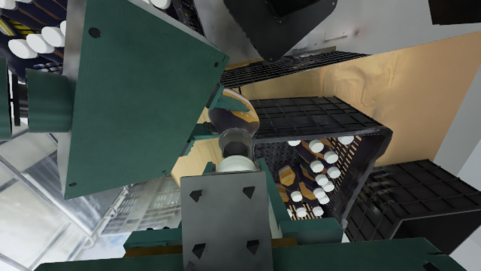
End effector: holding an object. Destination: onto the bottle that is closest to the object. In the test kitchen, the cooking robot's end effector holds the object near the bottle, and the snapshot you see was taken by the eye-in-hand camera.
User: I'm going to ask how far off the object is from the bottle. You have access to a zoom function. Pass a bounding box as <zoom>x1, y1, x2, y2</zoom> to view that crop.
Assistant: <zoom>190, 120, 290, 220</zoom>
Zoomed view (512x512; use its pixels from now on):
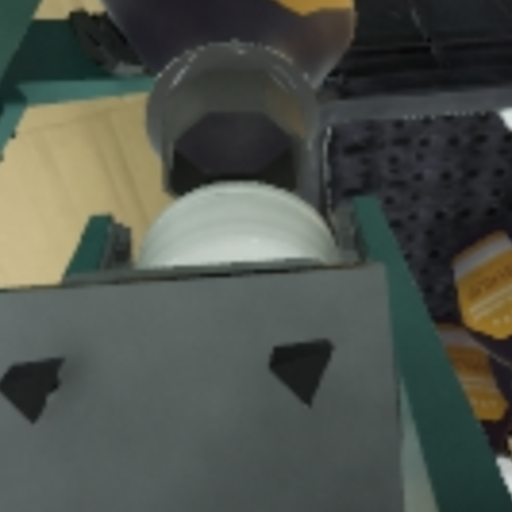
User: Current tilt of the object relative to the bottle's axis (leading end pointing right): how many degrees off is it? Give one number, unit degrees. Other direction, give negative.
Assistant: 0
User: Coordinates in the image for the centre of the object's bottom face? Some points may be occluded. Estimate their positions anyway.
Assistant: (238, 269)
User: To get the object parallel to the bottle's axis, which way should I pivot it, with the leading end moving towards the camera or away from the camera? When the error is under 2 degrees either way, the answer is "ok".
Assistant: Towards
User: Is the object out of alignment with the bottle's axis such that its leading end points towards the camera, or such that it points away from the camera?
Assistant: Away
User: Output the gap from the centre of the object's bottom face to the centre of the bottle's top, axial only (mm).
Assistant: 24.0 mm
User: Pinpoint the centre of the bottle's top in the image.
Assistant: (235, 167)
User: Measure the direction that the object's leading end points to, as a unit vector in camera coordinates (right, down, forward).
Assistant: [-0.03, -0.36, 0.93]
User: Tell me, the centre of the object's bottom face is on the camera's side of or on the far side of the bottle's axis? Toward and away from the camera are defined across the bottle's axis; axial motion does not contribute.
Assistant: Far side
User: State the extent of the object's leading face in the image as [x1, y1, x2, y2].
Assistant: [137, 179, 338, 351]
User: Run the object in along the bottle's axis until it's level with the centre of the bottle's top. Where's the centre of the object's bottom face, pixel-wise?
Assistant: (235, 188)
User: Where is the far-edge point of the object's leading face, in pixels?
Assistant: (240, 351)
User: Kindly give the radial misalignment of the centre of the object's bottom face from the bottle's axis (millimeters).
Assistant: 5.4 mm
